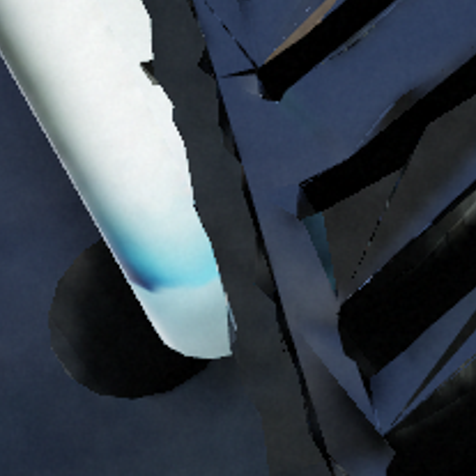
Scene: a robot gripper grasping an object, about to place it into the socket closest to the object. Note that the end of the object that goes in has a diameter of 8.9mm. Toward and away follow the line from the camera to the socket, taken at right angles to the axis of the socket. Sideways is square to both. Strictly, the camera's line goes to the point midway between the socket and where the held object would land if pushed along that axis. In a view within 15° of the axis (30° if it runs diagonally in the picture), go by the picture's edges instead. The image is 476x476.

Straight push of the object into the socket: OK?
No. Swing the object's tail end 4 degrees nearer to the camera, pivoting on its leading end. Move the object 4.7 mm to the left and 4.1 mm further from the camera. Then guide it straight in.

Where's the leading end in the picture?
[216, 298]

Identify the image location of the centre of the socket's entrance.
[140, 308]

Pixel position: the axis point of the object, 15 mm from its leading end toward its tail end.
[145, 158]

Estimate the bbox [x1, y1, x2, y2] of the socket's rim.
[48, 222, 236, 399]

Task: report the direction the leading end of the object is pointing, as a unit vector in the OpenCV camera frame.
[0.36, 0.69, 0.63]

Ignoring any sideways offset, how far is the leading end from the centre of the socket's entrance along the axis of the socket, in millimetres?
2.7 mm

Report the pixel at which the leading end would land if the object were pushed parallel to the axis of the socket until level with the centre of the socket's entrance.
[227, 318]
